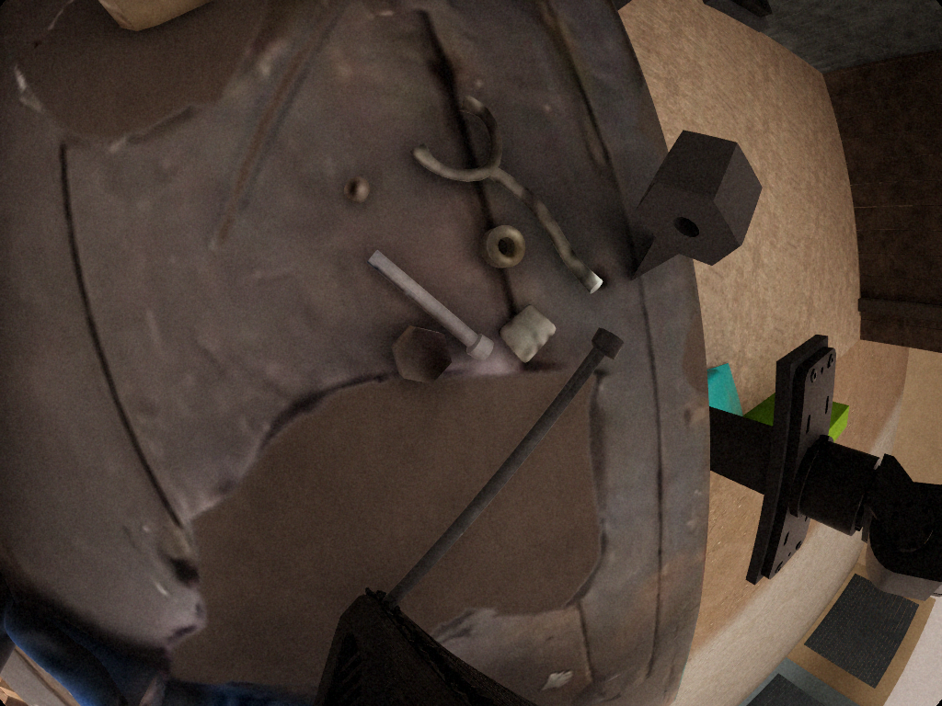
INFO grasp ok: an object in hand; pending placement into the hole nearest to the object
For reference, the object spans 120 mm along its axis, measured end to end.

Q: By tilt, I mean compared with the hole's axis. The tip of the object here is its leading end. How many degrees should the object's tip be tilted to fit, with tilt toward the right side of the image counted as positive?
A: -4°
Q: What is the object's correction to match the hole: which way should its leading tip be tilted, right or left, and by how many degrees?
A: Left, 4 degrees
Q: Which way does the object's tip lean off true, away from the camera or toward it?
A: Toward
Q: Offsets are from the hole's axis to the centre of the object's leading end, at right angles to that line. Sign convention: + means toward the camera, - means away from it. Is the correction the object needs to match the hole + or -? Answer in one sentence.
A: The correction is -.
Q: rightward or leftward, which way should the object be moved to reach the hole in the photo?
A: rightward
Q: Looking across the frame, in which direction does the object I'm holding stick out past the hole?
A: To the left.
